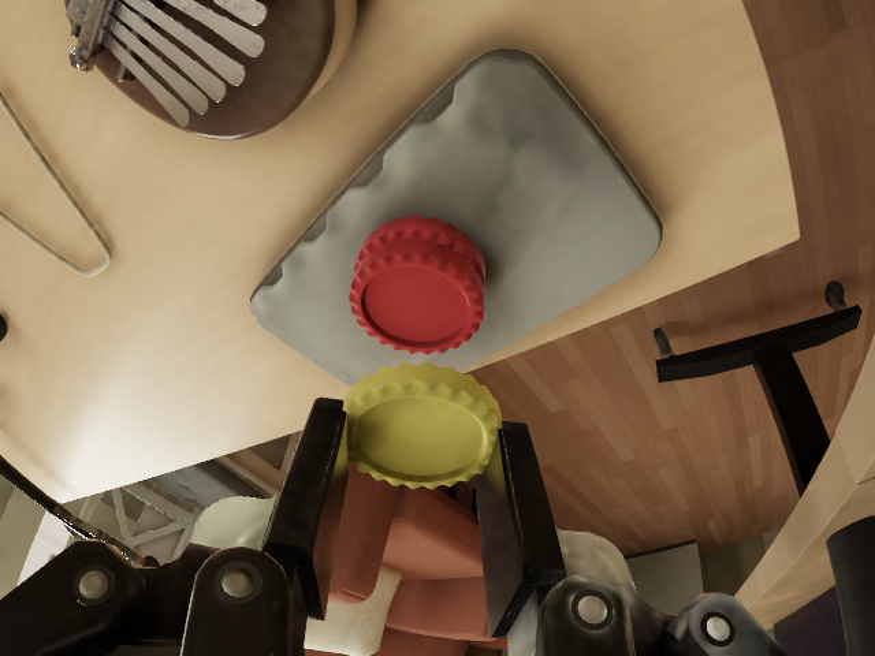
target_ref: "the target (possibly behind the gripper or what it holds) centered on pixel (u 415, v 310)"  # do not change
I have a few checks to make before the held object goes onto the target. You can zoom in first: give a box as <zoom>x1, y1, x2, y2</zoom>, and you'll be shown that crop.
<zoom>280, 190, 640, 550</zoom>
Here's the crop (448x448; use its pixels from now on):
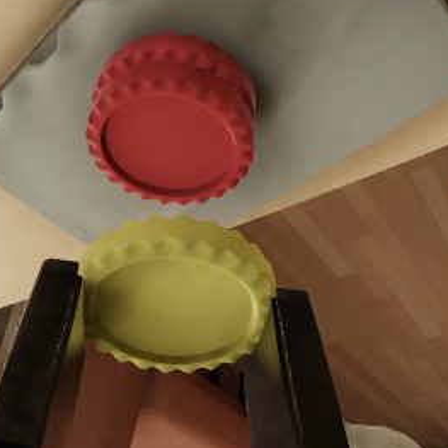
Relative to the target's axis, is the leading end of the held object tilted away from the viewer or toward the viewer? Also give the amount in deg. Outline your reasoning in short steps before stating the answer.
Leading end at (174, 288)
10 mm back along its center line: (171, 338)
If it were straight, that would be at (166, 343)
The difference has a component of 4.9 px toward the viewer
At about 3.01 px/mm, that's 4.9 / 3.01 = 1.6 mm
Its rear end leans asin(1.6 / 10) = 9° that way, so its leading end points away from the viewer
Final answer: 9° away
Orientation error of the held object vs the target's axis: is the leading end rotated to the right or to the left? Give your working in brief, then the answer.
Leading end at (174, 288)
10 mm back along its center line: (171, 338)
If it were straight, that would be at (166, 343)
The difference has a component of 4.1 px to the right
At about 6.73 px/mm, that's 4.1 / 6.73 = 0.6 mm
Its rear end leans asin(0.6 / 10) = 3° that way, so its leading end points to the left
Final answer: Left
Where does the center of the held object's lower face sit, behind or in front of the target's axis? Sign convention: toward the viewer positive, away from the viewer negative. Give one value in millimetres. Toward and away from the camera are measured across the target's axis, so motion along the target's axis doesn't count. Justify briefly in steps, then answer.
Leading end at (174, 288), target at (167, 150)
Gap along the axis ≈ 27.5 mm
Pushed straight on, it lands at (192, 167)
Its miss has a component of 12.6 px away from the viewer
Scale that way ≈ 3.76 px/mm
Offset = 12.6 / 3.76 = 3.4 mm
Final answer: -3.4
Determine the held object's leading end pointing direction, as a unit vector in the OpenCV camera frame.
[0.02, -0.60, 0.80]
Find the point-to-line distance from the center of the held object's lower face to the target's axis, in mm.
6.2
